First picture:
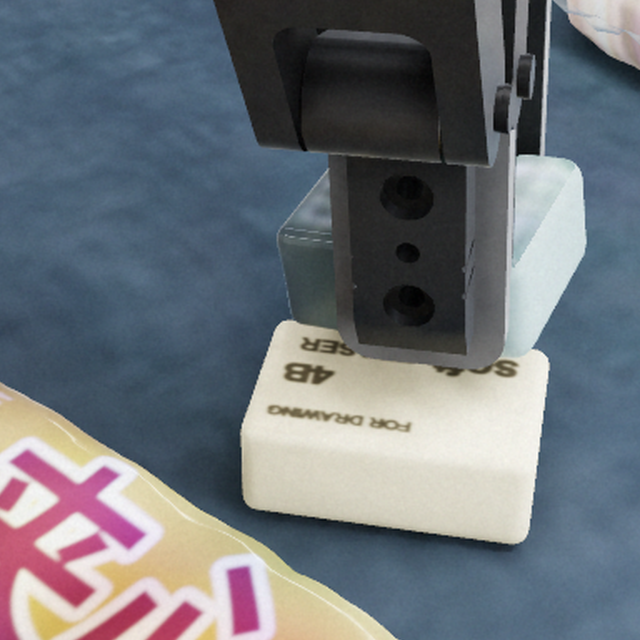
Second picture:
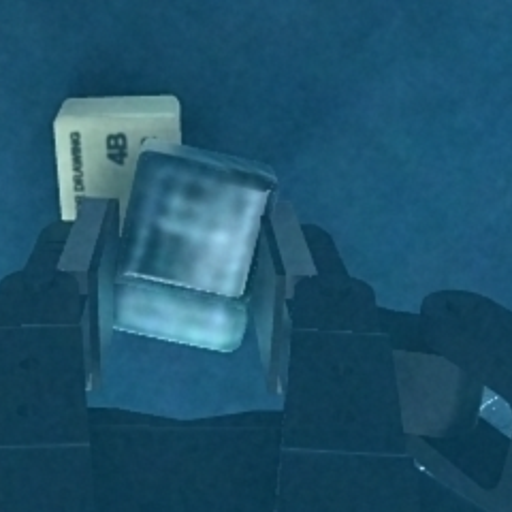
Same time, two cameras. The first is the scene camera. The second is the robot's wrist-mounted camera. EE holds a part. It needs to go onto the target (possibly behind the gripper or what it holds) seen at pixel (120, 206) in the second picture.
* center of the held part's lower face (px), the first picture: x=439, y=291
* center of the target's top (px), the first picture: x=399, y=385
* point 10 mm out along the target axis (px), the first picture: x=402, y=328
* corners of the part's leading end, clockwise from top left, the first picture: x=365, y=225, x=588, y=254, x=526, y=368, x=288, y=329
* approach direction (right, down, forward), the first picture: [-0.02, 0.78, 0.62]
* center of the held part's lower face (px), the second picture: x=189, y=232
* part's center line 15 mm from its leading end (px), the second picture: x=189, y=255
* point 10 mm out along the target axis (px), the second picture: x=116, y=226
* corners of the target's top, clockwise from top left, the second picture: x=53, y=118, x=178, y=115, x=182, y=286, x=68, y=288
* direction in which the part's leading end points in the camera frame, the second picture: [0.01, -0.18, 0.98]
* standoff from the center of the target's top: 6.1 mm
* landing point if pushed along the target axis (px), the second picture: x=189, y=219
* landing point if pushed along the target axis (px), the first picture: x=437, y=325

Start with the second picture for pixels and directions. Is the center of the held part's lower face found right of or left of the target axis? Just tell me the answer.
right

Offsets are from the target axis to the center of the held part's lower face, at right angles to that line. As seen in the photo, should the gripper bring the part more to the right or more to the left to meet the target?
It should bring it more to the left.

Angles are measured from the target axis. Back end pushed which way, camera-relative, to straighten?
Away from the camera.

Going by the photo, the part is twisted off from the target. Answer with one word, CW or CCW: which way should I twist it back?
CCW

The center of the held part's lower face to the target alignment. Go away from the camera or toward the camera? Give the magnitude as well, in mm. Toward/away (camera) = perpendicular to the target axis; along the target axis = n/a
toward, 1.9 mm

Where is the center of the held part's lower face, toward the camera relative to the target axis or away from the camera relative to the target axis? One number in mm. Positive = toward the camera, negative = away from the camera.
-1.9
